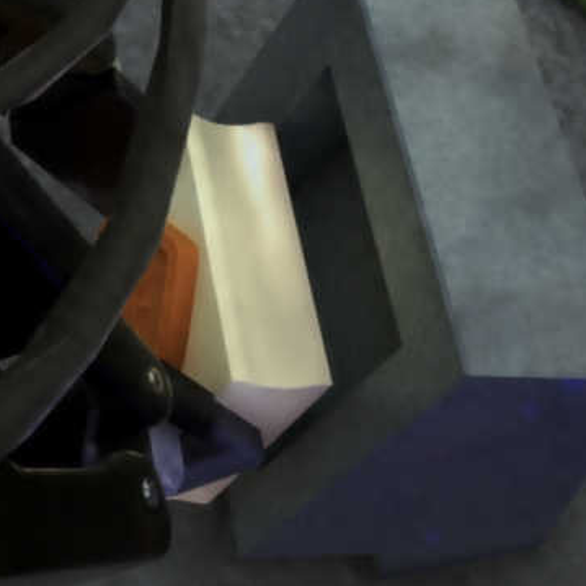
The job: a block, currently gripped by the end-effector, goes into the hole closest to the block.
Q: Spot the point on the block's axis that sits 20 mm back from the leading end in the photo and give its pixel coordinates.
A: (138, 312)
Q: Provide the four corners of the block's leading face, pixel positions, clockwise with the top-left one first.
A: (274, 122), (334, 385), (209, 504), (169, 267)
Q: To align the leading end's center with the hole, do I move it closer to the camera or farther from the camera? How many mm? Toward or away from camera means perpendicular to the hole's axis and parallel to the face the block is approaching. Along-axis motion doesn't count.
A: closer, 15 mm
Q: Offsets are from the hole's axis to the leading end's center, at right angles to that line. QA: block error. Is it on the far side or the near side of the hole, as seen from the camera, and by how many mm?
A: Far side, 15 mm
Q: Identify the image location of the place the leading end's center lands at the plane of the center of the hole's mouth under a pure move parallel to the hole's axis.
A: (252, 319)
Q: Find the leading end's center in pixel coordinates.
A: (240, 318)
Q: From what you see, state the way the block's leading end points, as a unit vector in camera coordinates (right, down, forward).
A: [0.94, 0.08, 0.34]
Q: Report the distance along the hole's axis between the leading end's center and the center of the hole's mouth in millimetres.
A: 2 mm
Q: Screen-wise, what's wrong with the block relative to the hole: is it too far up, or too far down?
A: It's too far down on the screen.
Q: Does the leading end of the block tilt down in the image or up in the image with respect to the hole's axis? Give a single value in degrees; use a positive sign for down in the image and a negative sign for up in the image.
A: 1
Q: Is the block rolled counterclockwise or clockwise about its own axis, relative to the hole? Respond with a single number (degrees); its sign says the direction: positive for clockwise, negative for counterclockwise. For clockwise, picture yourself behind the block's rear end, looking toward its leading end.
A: -1
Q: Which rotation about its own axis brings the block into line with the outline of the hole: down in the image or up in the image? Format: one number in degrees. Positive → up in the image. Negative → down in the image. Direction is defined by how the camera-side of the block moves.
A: -1
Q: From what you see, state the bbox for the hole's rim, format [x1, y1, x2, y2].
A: [209, 63, 402, 474]
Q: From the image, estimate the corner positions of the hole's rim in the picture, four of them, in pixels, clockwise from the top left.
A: (328, 63), (402, 346), (257, 474), (209, 222)
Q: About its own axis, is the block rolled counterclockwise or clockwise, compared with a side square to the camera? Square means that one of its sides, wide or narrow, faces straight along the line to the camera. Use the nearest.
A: counterclockwise
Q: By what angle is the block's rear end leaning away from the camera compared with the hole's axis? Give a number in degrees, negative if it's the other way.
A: 0
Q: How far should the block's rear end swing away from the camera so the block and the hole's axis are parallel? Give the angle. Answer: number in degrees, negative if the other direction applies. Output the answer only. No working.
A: 0
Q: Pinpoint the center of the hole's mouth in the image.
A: (291, 275)
